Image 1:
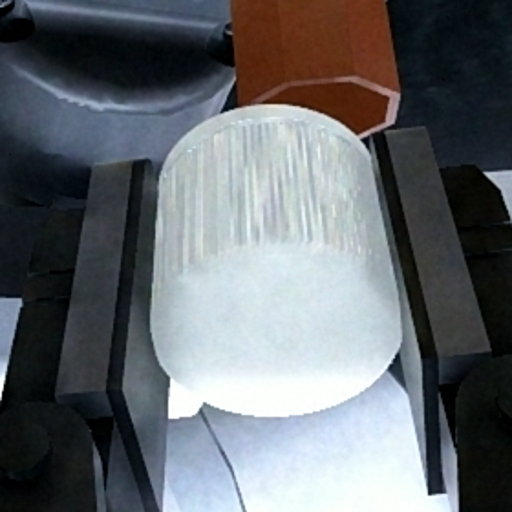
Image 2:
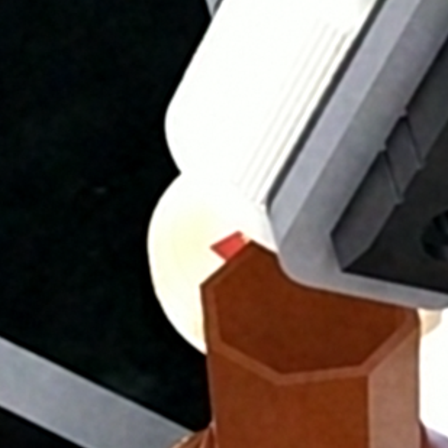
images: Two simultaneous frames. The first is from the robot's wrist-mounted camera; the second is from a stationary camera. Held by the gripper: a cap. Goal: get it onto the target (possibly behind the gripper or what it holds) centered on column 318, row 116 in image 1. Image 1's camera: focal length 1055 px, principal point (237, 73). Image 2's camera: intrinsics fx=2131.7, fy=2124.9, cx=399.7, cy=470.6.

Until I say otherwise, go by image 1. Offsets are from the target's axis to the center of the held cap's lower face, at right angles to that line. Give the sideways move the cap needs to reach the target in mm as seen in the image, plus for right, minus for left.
+7.8 mm
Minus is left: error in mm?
-7.8 mm
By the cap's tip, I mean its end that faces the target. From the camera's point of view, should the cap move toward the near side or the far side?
Toward the far side.
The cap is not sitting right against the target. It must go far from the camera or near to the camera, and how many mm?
Far from the camera, by 0.7 mm.
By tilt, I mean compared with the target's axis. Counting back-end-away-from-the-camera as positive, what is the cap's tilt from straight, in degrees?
-27 degrees
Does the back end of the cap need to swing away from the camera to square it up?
Yes
